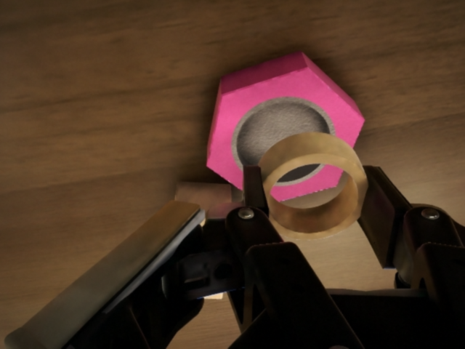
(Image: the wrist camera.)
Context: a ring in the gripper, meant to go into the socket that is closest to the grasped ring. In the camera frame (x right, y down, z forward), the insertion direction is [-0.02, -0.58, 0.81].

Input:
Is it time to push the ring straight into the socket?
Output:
Not yet. Move the ring 6 mm left and 4 mm farther from the camera. Then slide it straight in.
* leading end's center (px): [306, 176]
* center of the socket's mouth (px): [283, 144]
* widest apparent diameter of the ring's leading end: 106 px
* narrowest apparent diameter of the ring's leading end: 83 px
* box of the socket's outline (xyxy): [236, 101, 330, 182]
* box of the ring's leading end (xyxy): [254, 131, 359, 215]
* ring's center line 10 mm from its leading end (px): [310, 192]
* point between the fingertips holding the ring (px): [307, 187]
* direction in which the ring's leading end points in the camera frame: [-0.01, -0.59, 0.81]
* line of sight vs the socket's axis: 32.6 degrees
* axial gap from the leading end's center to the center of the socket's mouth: 32 mm
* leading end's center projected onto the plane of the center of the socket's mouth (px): [295, 134]
